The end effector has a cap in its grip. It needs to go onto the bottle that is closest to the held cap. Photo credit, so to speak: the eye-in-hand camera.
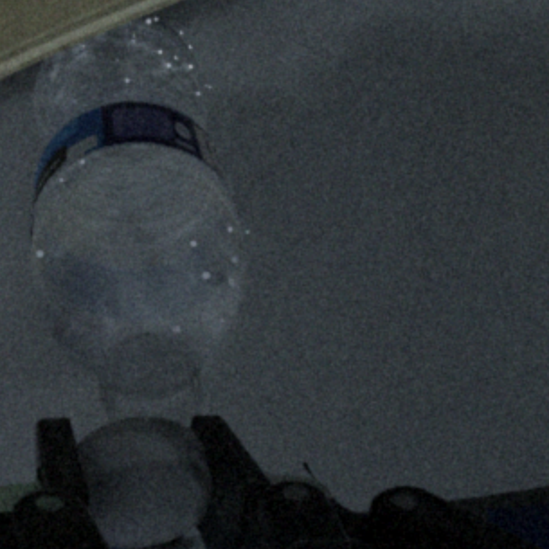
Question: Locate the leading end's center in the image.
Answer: [134, 463]
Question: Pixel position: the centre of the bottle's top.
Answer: [151, 400]
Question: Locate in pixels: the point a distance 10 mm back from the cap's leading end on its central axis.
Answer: [141, 500]
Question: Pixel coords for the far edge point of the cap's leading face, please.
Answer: [137, 505]
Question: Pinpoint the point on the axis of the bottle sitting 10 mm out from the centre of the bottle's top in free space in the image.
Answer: [153, 432]
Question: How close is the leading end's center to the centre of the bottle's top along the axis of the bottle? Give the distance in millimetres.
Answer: 20 mm
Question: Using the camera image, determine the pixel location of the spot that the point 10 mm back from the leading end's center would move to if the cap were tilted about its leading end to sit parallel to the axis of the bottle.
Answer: [135, 501]
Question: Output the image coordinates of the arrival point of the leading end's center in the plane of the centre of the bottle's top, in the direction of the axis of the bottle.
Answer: [131, 394]
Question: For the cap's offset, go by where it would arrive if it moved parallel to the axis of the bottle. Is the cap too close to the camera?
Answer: Yes.
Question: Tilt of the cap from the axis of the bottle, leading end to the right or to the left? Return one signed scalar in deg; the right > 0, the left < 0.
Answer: -6.5
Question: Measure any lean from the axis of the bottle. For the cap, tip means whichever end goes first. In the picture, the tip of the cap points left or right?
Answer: left
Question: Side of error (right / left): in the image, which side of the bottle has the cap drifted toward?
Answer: Left
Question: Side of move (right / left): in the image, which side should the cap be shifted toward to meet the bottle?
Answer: Right
